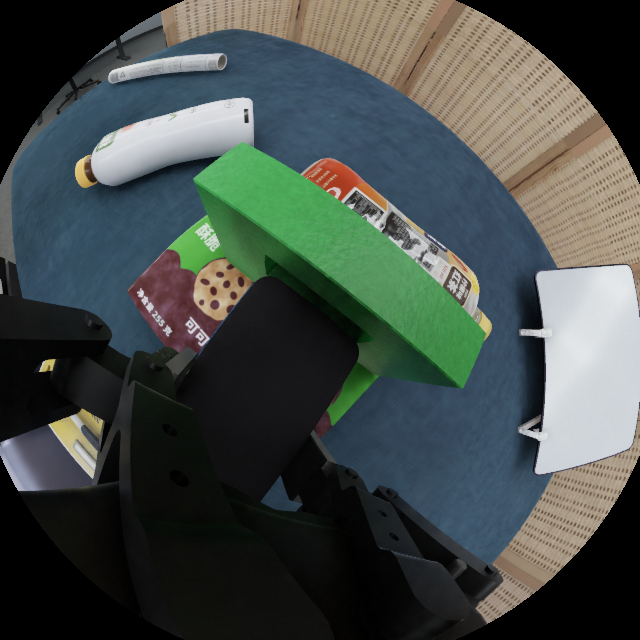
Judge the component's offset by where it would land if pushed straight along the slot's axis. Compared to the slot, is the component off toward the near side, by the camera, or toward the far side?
Toward the far side, 3.4 mm.
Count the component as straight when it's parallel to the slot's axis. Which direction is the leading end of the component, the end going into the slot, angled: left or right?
left
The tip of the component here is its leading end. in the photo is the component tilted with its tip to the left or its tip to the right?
left
